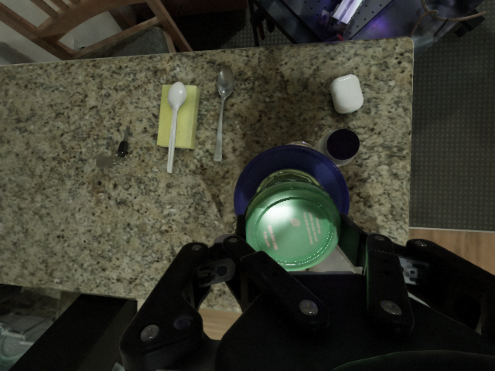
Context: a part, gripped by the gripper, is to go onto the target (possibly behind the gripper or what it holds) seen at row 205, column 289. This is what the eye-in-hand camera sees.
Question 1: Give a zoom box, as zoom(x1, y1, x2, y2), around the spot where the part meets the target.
zoom(210, 100, 400, 290)
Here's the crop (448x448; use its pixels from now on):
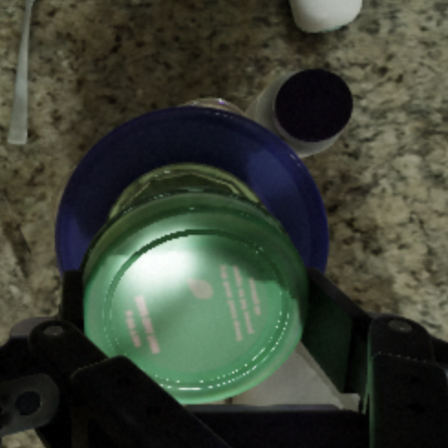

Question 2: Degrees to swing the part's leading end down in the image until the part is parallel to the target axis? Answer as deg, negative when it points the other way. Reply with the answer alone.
19

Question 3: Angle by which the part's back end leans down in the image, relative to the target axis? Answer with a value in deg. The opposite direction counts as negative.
19

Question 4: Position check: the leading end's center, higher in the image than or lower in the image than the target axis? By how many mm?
Lower, 10.6 mm

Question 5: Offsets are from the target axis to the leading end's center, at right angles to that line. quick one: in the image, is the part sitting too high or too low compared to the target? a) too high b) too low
b

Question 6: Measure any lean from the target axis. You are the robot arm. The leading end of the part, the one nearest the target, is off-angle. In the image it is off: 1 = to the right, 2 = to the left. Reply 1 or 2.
2

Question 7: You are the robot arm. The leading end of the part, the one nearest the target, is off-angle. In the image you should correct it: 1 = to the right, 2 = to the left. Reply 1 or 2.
1

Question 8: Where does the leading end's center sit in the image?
(186, 289)

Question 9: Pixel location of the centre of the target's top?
(186, 248)

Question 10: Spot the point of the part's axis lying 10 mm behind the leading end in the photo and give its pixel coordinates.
(193, 306)

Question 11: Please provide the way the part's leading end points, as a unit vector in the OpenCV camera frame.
[0.00, -0.33, 0.94]

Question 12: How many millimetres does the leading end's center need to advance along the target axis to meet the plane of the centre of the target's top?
Can't tell exactly when looking along the axis: probably 20 to 40 mm. A look from the side would settle it.

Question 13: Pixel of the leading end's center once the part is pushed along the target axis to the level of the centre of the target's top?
(183, 275)

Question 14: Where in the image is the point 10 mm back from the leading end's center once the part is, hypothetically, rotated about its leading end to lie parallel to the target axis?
(188, 295)

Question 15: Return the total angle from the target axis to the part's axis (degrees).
21°
